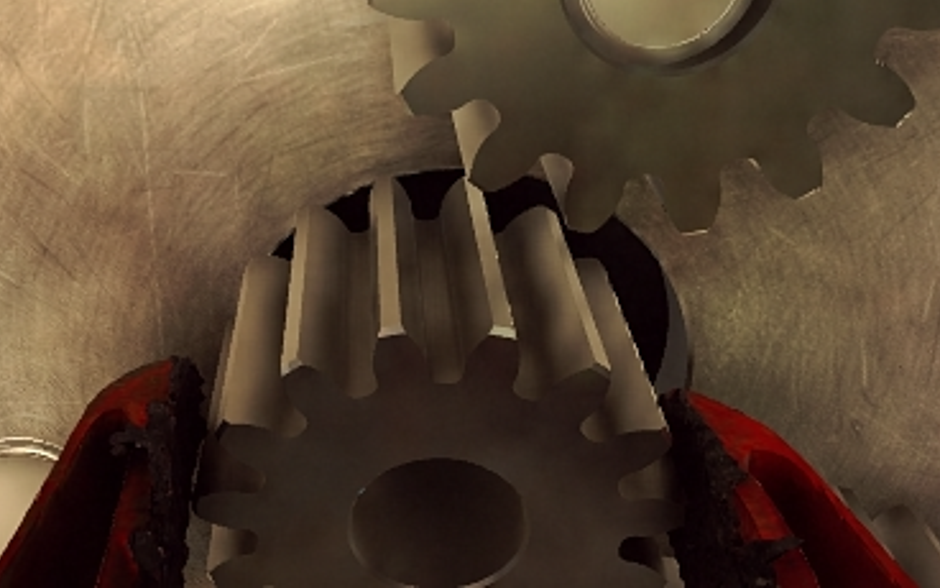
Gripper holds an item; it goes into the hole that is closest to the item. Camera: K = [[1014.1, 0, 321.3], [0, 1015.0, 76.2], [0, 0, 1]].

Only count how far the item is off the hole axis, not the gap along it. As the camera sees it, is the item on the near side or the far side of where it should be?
the near side
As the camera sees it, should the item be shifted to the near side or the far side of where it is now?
the far side
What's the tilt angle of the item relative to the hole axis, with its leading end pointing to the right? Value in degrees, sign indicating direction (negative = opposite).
0
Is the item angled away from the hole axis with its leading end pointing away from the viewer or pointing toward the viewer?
Toward
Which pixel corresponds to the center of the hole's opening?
(457, 375)
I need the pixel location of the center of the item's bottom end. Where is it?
(421, 345)
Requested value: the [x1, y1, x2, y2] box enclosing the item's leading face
[227, 174, 619, 492]
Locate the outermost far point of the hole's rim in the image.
(478, 551)
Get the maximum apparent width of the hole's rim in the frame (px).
458
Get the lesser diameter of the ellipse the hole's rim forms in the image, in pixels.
376
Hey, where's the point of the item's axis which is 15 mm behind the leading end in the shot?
(430, 444)
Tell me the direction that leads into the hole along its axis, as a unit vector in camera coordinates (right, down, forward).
[0.03, -0.35, 0.93]
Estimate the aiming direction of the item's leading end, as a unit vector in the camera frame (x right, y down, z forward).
[0.03, -0.39, 0.92]
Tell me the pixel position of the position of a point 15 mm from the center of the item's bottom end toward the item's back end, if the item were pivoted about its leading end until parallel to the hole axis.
(430, 440)
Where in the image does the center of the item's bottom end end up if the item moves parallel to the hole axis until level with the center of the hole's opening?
(420, 338)
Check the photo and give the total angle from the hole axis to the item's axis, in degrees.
2
